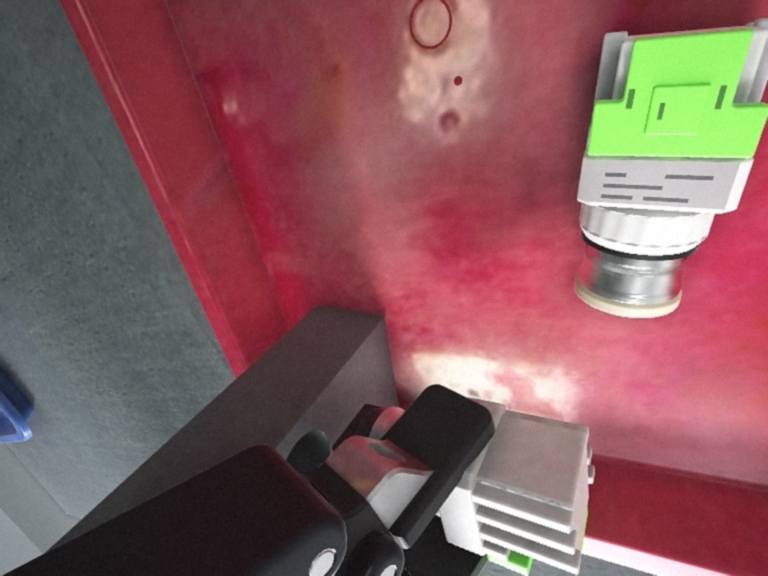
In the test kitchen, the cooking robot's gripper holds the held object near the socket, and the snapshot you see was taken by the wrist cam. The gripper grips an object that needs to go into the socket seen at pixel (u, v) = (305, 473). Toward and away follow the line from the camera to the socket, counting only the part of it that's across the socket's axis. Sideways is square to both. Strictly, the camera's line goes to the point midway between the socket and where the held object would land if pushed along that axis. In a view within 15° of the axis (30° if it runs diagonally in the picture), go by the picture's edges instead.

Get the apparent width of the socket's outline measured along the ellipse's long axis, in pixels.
94 px

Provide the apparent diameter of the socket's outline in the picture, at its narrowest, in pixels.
44 px

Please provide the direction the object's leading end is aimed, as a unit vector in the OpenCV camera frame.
[-0.84, -0.04, 0.54]

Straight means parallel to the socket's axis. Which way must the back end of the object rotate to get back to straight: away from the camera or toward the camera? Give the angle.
Away from the camera, 7°

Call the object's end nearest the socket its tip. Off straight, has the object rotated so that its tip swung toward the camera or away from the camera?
Away from the camera

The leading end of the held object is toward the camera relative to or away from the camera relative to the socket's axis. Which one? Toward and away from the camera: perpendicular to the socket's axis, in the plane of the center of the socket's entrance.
away

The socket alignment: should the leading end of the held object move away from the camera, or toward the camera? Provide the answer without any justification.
toward

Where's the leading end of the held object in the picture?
x=352, y=434

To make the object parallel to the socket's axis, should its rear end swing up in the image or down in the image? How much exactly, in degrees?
0°

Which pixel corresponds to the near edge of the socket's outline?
x=282, y=467

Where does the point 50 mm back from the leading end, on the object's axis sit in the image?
x=497, y=477

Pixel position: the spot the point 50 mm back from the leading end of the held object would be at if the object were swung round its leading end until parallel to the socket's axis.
x=501, y=481

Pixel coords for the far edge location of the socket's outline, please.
x=325, y=478

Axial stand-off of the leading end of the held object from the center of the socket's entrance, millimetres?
11 mm

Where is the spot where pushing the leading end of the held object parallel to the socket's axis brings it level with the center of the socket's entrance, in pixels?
x=326, y=426

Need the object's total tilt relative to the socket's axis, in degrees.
7°
